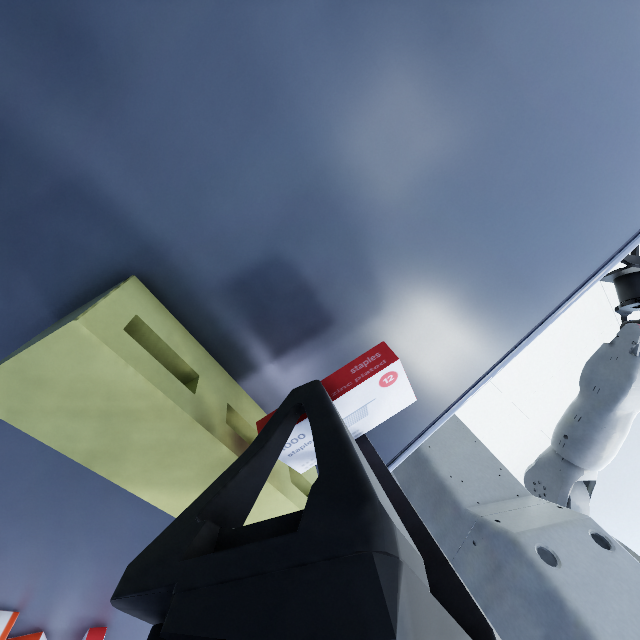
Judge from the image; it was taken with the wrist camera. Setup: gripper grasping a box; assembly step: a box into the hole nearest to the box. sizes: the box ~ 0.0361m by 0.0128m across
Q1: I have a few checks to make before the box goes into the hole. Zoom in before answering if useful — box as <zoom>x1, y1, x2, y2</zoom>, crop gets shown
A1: <zoom>210, 350, 480, 620</zoom>
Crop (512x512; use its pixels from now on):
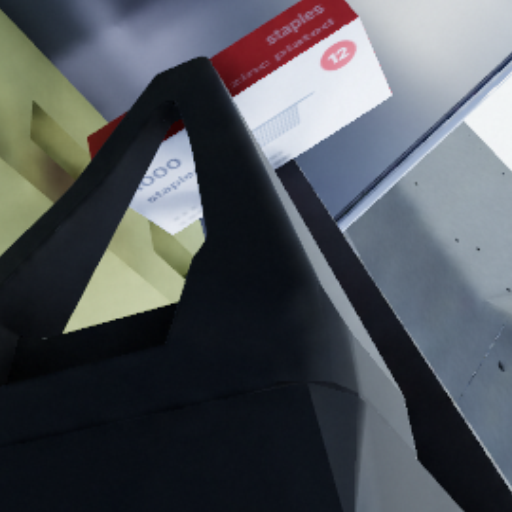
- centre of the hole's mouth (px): (74, 159)
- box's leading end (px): (131, 188)
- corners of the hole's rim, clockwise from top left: (32, 99), (111, 175), (115, 216), (29, 138)
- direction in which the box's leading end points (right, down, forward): [-0.84, 0.54, 0.00]
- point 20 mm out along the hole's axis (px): (139, 119)
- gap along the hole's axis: 12.0 mm
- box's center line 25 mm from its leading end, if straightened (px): (218, 136)
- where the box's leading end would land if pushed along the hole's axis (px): (89, 214)
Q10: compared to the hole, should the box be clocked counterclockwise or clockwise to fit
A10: clockwise
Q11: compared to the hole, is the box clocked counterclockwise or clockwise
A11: counterclockwise
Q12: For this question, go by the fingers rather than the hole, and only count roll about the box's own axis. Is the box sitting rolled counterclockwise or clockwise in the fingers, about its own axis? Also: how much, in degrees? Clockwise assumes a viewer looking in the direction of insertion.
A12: 15 degrees counterclockwise
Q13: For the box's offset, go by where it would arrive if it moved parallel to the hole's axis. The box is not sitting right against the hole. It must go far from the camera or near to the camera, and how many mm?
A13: Far from the camera, by 5.6 mm.
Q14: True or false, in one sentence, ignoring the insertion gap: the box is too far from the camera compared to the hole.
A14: False, it is not too far from the camera.
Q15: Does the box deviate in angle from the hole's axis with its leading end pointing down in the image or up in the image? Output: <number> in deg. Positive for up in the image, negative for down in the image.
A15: -1
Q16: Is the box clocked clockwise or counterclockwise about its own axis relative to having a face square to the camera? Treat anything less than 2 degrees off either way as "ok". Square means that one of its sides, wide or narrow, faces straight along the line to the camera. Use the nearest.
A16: clockwise
